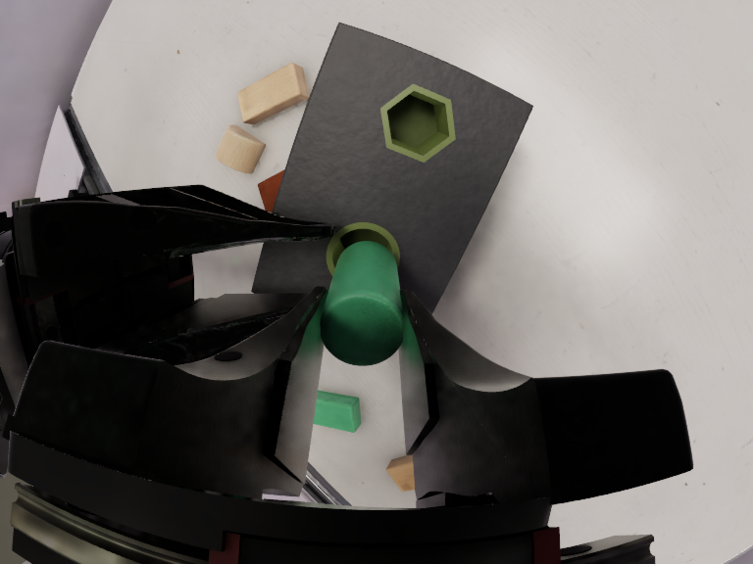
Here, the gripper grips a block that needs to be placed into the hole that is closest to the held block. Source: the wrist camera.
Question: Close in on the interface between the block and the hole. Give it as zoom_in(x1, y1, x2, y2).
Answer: zoom_in(270, 160, 480, 370)
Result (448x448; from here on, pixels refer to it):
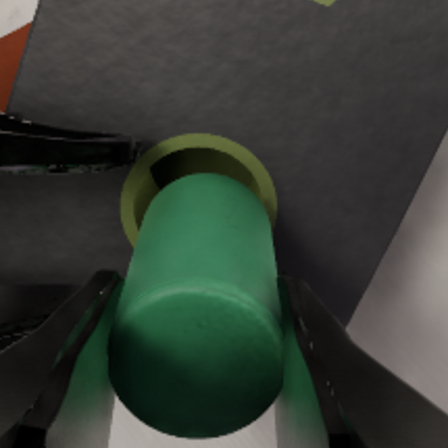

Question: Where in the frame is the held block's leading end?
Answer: (206, 233)

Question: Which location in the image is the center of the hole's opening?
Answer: (198, 209)

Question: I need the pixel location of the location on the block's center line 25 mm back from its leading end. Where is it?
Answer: (202, 276)

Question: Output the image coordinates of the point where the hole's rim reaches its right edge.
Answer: (264, 214)

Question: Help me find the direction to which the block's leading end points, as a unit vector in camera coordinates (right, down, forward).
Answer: [0.00, -0.38, 0.92]

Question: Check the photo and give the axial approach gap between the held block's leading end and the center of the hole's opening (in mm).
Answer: 5.4

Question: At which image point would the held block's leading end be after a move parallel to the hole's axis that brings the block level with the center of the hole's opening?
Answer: (206, 224)

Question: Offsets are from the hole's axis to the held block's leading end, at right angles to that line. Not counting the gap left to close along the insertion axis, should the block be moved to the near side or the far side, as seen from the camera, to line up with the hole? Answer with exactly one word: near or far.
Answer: near

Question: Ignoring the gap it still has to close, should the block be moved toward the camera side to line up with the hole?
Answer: Yes

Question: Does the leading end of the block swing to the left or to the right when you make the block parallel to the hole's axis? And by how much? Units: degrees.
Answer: 0°

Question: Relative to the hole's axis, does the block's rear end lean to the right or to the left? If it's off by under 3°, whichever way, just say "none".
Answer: none

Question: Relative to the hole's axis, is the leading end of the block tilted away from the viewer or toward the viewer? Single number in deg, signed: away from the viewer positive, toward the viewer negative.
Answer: 4

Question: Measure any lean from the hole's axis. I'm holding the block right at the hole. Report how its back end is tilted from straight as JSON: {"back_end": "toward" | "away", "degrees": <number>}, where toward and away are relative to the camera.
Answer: {"back_end": "toward", "degrees": 4}

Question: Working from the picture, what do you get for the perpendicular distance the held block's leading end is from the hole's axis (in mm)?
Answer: 4.3
